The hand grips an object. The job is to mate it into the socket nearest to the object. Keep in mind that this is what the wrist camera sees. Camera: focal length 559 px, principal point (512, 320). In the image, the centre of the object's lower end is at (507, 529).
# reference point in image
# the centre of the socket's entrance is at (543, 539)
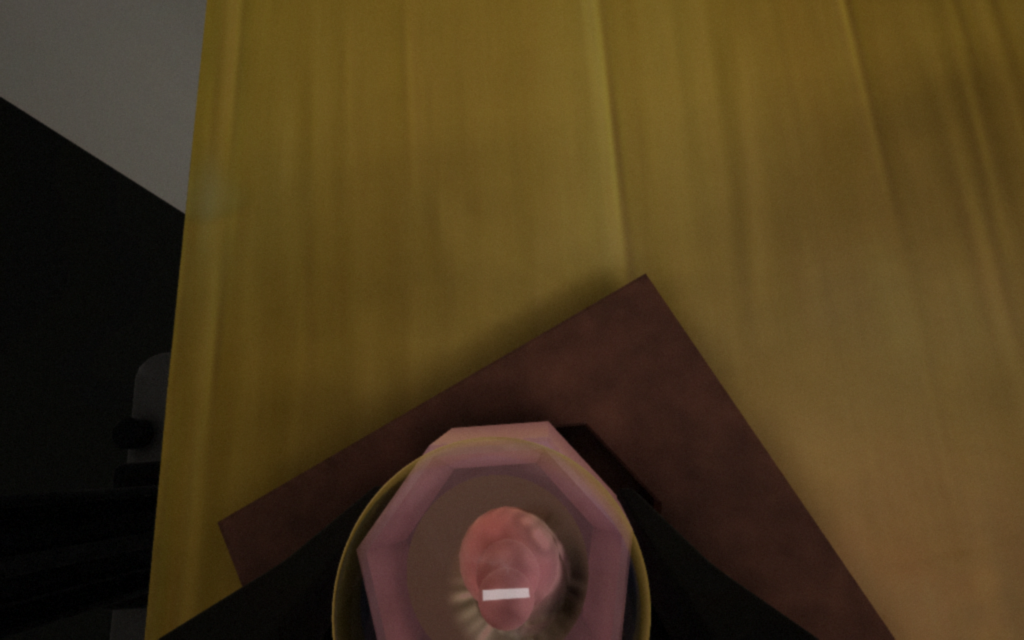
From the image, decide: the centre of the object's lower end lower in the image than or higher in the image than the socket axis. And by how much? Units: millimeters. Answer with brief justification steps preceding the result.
Leading end at (507, 529), socket at (543, 539)
Gap along the axis ≈ 2.5 mm
Pushed straight in, it lands at (508, 527)
Its miss has a component of 11.4 px up in the image
Scale that way ≈ 4.85 px/mm
Offset = 11.4 / 4.85 = 2.4 mm
Final answer: higher, 2.4 mm

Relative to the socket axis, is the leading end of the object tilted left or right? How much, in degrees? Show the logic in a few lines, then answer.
Leading end at (507, 529)
50 mm back along its center line: (497, 592)
If it were straight, that would be at (466, 577)
The difference has a component of 30.9 px right
At about 7.67 px/mm, that's 30.9 / 7.67 = 4.0 mm
Its tail end leans asin(4.0 / 50) = 5° that way, so its leading end points left
Final answer: left, 5 degrees

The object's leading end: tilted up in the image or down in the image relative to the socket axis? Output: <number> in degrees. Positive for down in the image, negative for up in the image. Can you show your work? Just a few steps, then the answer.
Leading end at (507, 529)
50 mm back along its center line: (497, 592)
If it were straight, that would be at (466, 577)
The difference has a component of 14.8 px down in the image
At about 8.4 px/mm, that's 14.8 / 8.4 = 1.8 mm
Its tail end leans asin(1.8 / 50) = 2° that way, so its leading end points up in the image
Final answer: -2

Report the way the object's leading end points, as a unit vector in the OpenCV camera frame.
[0.02, 0.20, 0.98]

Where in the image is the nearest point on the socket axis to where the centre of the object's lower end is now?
(542, 541)
